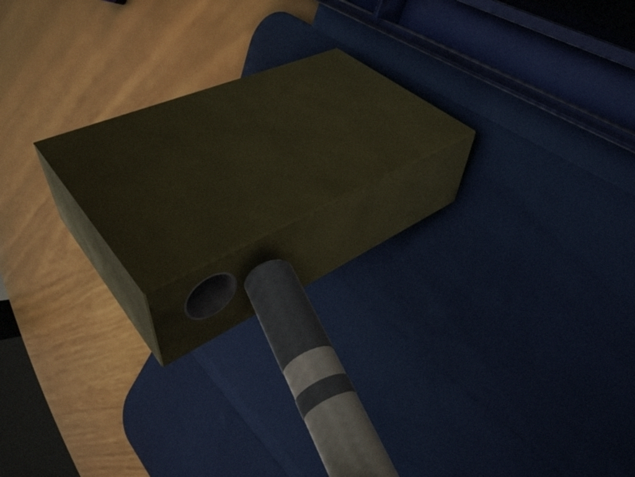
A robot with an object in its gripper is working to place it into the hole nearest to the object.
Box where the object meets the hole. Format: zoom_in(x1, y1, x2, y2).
zoom_in(80, 130, 400, 450)
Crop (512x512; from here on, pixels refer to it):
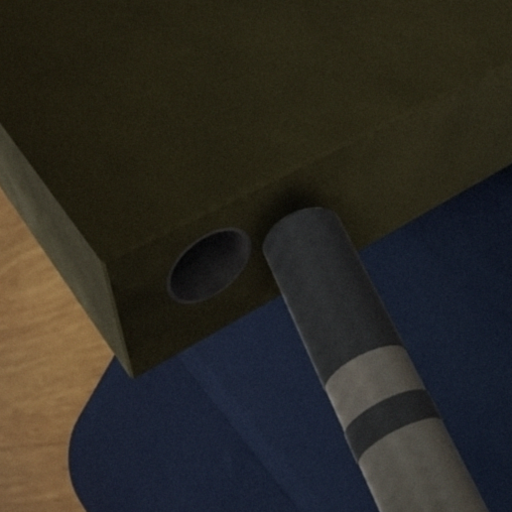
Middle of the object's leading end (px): (299, 230)
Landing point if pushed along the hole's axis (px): (281, 211)
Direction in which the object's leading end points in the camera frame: [-0.42, -0.74, 0.53]
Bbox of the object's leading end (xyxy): [260, 203, 336, 255]
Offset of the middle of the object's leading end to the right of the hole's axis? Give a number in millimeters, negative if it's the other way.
10
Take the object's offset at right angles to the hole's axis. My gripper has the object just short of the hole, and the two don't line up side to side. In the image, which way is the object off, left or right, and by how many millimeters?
Right, 10 mm
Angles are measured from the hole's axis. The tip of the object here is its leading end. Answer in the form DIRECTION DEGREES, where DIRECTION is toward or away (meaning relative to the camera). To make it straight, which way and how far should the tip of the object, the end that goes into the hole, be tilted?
away 1.9
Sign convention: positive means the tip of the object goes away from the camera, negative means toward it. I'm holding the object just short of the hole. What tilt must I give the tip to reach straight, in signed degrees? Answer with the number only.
1.9
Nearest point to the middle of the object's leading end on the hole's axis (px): (227, 286)
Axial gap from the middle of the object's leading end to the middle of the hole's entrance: 3 mm
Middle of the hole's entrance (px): (210, 266)
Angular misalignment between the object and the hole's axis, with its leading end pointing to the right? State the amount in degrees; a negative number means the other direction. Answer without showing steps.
15.3
